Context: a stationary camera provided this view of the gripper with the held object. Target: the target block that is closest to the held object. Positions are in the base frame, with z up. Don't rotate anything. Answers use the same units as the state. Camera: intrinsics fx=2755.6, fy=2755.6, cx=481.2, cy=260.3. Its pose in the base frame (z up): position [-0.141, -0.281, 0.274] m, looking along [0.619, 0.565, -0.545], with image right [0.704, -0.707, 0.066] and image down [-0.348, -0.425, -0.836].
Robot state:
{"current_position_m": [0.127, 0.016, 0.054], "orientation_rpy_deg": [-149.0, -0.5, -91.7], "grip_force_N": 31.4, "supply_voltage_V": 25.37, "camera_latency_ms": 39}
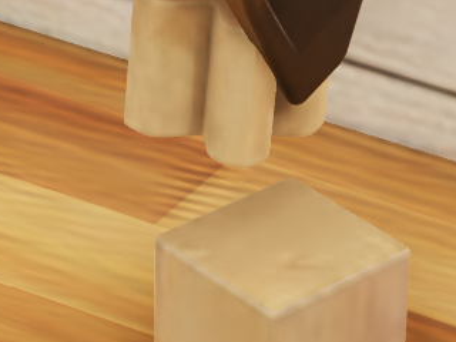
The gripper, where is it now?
[0.127, 0.016, 0.054]

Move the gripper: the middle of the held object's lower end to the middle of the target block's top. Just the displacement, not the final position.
[-0.003, -0.018, -0.012]
